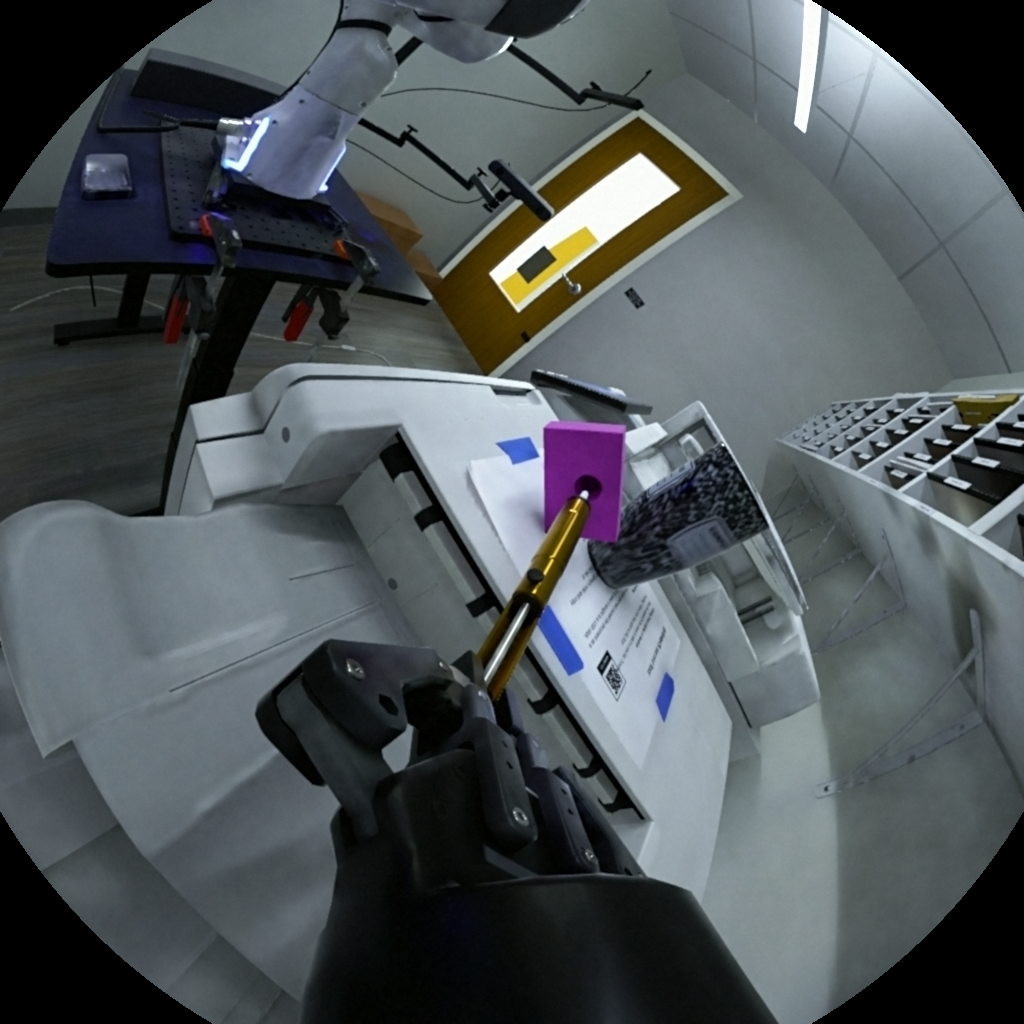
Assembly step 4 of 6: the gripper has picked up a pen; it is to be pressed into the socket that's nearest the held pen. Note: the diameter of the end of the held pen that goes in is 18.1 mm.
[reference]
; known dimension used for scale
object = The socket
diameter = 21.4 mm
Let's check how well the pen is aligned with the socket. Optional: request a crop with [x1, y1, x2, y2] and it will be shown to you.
[530, 450, 630, 550]
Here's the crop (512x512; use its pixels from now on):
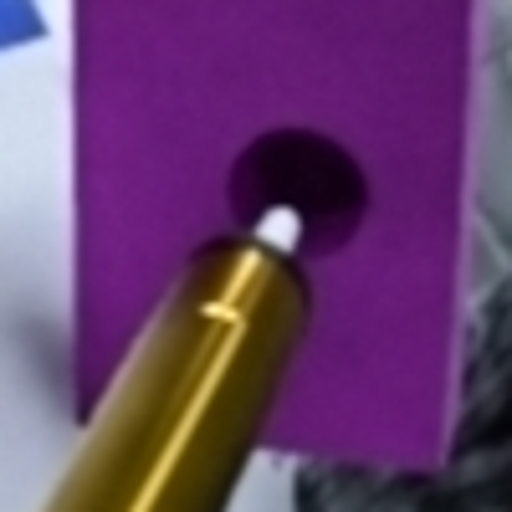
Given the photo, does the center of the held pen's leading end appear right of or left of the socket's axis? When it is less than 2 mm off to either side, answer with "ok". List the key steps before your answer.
Leading end at [282, 224], socket at [296, 195]
Gap along the axis ≈ 11.3 mm
Pushed straight in, it lands at [296, 196]
Its miss has a component of 0.4 px left
Scale that way ≈ 6.7 px/mm
Offset = 0.4 / 6.7 = 0.1 mm
=> ok
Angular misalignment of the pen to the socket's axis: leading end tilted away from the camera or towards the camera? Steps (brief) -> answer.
Leading end at [282, 224]
50 mm back along its center line: [187, 408]
If it were straight, that would be at [206, 377]
The difference has a component of 37.3 px away from the camera
At about 7.0 px/mm, that's 37.3 / 7.0 = 5.3 mm
Its tail end leans asin(5.3 / 50) = 6° that way, so its leading end points towards the camera
=> towards
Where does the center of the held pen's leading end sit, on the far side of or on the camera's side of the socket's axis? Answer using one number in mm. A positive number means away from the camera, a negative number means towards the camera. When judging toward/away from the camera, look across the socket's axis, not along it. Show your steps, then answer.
Leading end at [282, 224], socket at [296, 195]
Gap along the axis ≈ 11.3 mm
Pushed straight in, it lands at [296, 196]
Its miss has a component of 0.4 px away from the camera
Scale that way ≈ 6.13 px/mm
Offset = 0.4 / 6.13 = 0.1 mm
=> 0.1
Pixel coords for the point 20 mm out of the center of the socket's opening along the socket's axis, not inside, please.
[271, 247]
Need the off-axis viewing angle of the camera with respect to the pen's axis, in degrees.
31 degrees
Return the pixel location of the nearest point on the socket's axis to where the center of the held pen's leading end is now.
[282, 224]
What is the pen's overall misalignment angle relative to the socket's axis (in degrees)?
6 degrees
